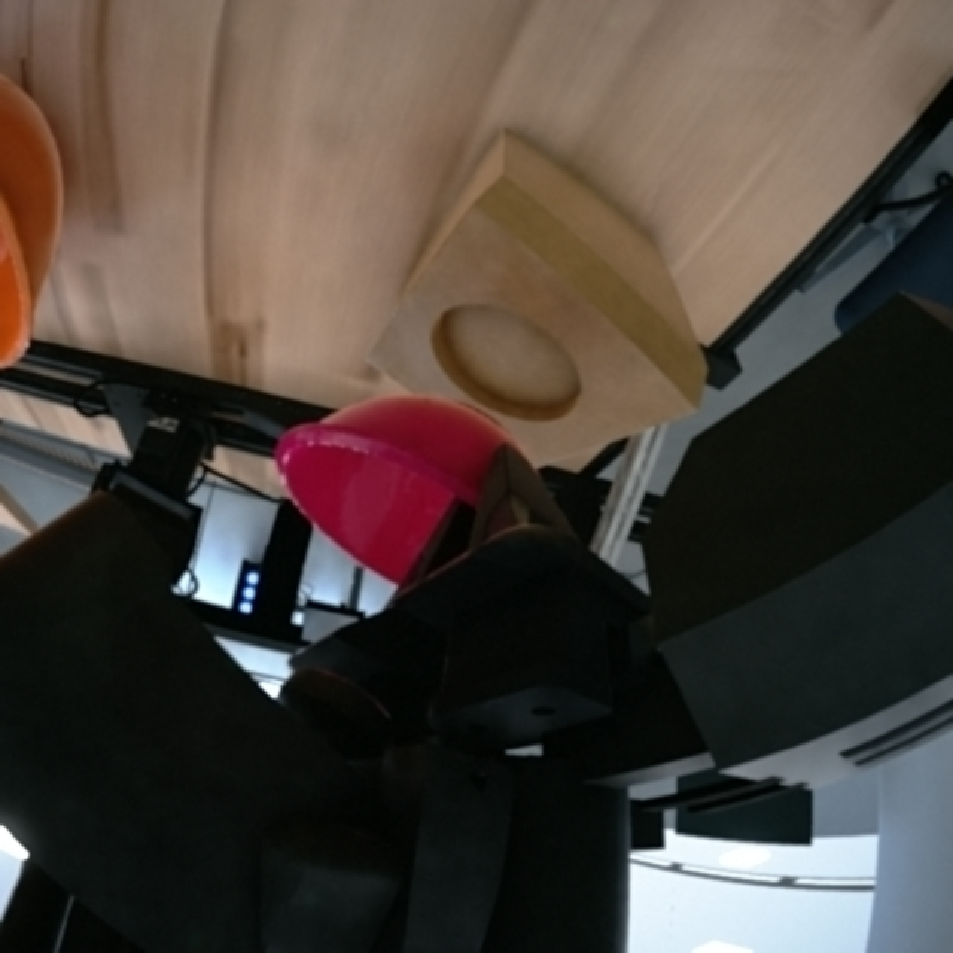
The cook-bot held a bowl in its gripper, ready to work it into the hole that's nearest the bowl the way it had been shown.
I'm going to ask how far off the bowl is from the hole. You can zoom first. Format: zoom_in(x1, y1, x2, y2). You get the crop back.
zoom_in(290, 160, 740, 610)
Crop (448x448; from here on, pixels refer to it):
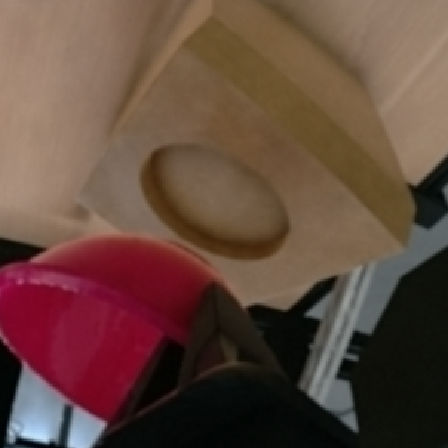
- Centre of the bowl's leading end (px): [174, 283]
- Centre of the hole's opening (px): [211, 207]
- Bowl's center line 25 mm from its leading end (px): [147, 328]
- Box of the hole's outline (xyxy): [139, 143, 289, 260]
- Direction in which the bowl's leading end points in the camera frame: [0.41, -0.75, 0.52]
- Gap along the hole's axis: 36.1 mm
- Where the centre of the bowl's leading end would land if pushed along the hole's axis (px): [210, 221]
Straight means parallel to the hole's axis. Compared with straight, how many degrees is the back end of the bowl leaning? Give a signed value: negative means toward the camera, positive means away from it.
-8°
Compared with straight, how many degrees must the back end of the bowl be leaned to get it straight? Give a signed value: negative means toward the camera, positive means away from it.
+8°
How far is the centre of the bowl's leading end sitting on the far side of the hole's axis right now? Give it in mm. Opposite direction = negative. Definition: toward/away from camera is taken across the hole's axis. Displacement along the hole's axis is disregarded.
10.0
